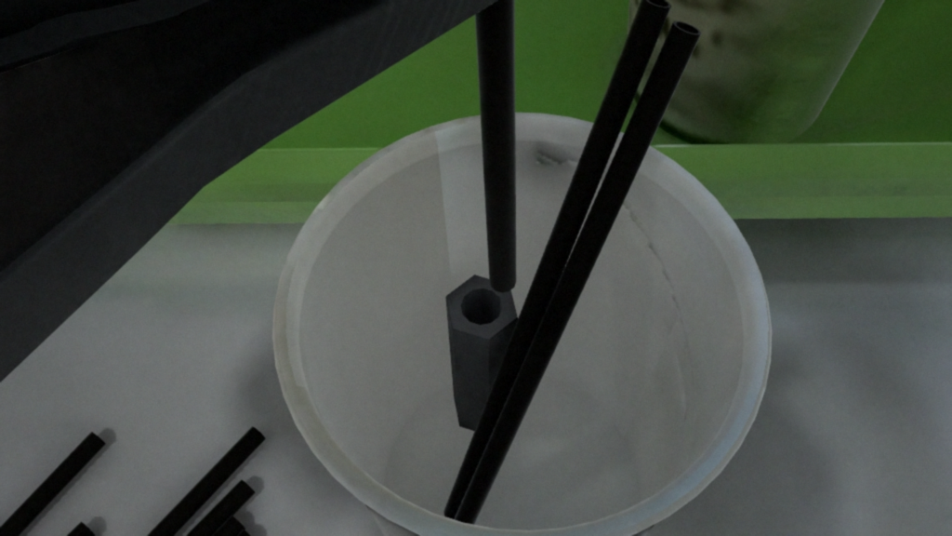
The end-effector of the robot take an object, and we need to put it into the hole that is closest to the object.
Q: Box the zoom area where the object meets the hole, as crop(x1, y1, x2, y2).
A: crop(290, 120, 620, 450)
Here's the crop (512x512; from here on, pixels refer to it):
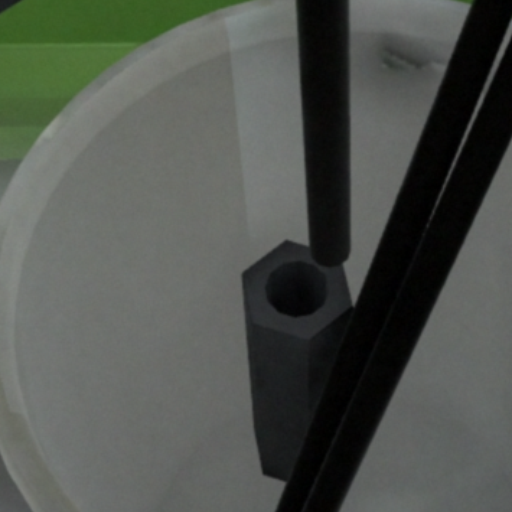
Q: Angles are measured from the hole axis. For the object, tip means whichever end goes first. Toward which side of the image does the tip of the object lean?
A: Right
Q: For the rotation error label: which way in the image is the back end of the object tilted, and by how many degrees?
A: Left, 2°
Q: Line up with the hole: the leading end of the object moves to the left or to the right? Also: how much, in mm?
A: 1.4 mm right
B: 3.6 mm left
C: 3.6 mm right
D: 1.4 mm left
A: B
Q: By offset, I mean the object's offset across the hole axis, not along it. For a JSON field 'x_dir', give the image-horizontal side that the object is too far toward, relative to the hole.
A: right
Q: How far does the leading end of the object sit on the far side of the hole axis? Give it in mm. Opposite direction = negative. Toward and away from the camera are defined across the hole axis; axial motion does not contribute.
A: -6.9
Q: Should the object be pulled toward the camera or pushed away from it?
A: pushed
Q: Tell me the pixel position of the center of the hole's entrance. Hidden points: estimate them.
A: [297, 288]
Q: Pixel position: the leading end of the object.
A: [330, 249]
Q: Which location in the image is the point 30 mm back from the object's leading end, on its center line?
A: [324, 75]
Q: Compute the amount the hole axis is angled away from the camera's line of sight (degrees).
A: 29°
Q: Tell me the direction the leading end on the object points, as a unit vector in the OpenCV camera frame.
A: [0.04, 0.51, 0.86]
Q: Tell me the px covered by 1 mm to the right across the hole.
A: 8.5
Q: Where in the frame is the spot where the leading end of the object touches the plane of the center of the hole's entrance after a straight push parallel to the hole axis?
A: [328, 341]
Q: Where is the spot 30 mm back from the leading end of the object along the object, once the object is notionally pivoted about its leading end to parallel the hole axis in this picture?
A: [334, 72]
